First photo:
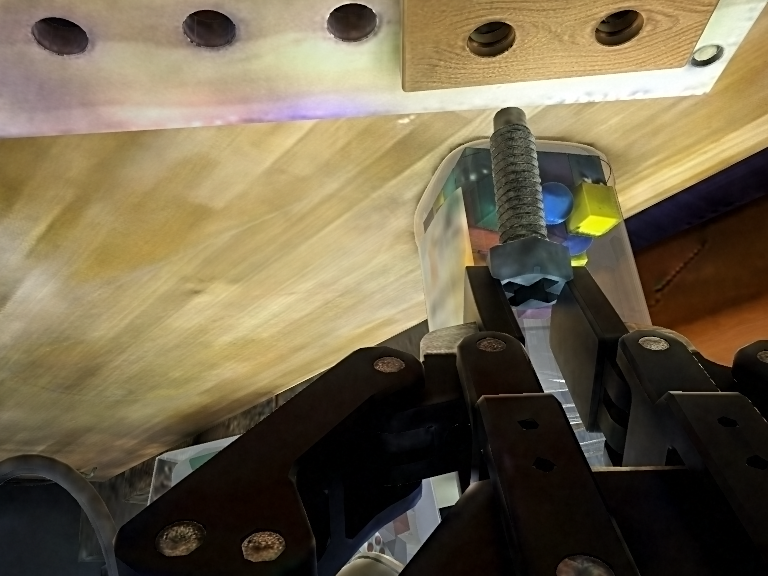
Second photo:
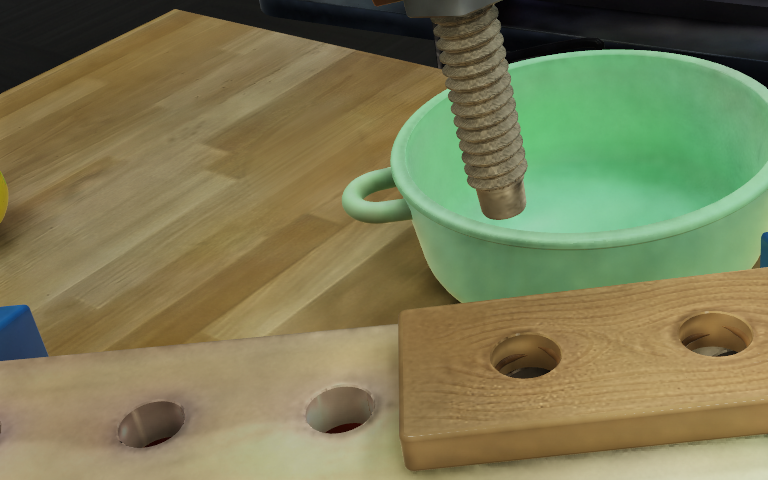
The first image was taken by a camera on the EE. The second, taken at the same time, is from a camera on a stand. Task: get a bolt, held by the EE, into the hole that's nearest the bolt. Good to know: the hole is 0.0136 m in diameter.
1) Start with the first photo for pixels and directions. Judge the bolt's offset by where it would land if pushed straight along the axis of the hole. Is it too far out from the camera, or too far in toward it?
Too far in toward the camera, 5 mm.

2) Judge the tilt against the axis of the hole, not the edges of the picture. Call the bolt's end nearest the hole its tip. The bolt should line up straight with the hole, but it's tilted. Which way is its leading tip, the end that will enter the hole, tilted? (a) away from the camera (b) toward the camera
a

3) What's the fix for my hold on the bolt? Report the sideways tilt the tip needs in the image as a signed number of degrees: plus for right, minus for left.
-4°
